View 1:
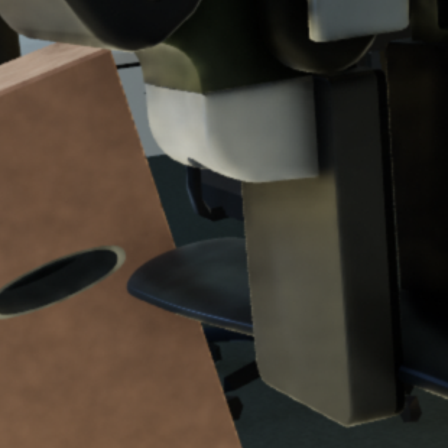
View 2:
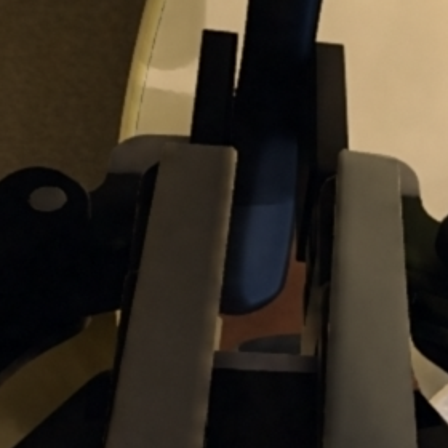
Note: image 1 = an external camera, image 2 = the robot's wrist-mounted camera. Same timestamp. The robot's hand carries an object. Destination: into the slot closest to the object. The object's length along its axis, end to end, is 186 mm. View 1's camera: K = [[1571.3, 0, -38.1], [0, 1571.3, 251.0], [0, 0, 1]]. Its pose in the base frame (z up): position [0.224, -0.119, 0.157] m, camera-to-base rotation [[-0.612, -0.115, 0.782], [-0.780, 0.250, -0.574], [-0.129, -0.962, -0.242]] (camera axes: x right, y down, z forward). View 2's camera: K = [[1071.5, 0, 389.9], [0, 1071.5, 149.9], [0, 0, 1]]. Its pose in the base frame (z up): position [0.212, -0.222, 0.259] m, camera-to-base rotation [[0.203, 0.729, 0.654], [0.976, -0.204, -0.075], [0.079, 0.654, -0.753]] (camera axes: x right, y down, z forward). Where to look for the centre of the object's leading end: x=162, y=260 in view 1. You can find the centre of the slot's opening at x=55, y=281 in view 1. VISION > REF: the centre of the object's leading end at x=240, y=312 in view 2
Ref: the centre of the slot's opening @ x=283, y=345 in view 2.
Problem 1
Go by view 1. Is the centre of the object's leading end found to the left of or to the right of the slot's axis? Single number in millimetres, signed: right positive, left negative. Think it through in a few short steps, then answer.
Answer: Leading end at x=162, y=260, slot at x=55, y=281
Gap along the axis ≈ 17.4 mm
Pushed straight in, it lands at x=124, y=238
Its miss has a component of 68.4 px right
Scale that way ≈ 5.76 px/mm
Offset = 68.4 / 5.76 = 11.9 mm
So: +11.9

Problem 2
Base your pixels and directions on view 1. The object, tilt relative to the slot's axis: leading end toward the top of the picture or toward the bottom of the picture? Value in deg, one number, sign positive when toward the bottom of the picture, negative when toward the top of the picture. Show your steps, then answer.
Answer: Leading end at x=162, y=260
50 mm back along its center line: x=320, y=306
If it were straight, that would be at x=309, y=344
The difference has a component of 36.5 px toward the top of the picture
At about 7.75 px/mm, that's 36.5 / 7.75 = 4.7 mm
Its tail end leans asin(4.7 / 50) = 5° that way, so its leading end points toward the bottom of the picture
So: +5

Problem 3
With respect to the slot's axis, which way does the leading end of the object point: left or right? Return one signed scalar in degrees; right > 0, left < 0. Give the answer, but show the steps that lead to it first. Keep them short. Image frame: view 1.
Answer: Leading end at x=162, y=260
50 mm back along its center line: x=320, y=306
If it were straight, that would be at x=309, y=344
The difference has a component of 10.3 px right
At about 7.34 px/mm, that's 10.3 / 7.34 = 1.4 mm
Its tail end leans asin(1.4 / 50) = 2° that way, so its leading end points left
So: -2

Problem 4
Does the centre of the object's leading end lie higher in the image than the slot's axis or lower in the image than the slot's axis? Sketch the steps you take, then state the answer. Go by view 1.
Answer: Leading end at x=162, y=260, slot at x=55, y=281
Gap along the axis ≈ 17.4 mm
Pushed straight in, it lands at x=124, y=238
Its miss has a component of 39.9 px toward the top of the picture
Scale that way ≈ 5.91 px/mm
Offset = 39.9 / 5.91 = 6.8 mm
So: Higher
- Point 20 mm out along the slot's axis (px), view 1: x=95, y=311
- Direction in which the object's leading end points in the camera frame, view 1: [-0.27, -0.11, 0.96]
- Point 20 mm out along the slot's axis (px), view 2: x=295, y=292
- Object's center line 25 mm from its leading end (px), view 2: x=249, y=244
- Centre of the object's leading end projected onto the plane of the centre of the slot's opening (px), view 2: x=231, y=358
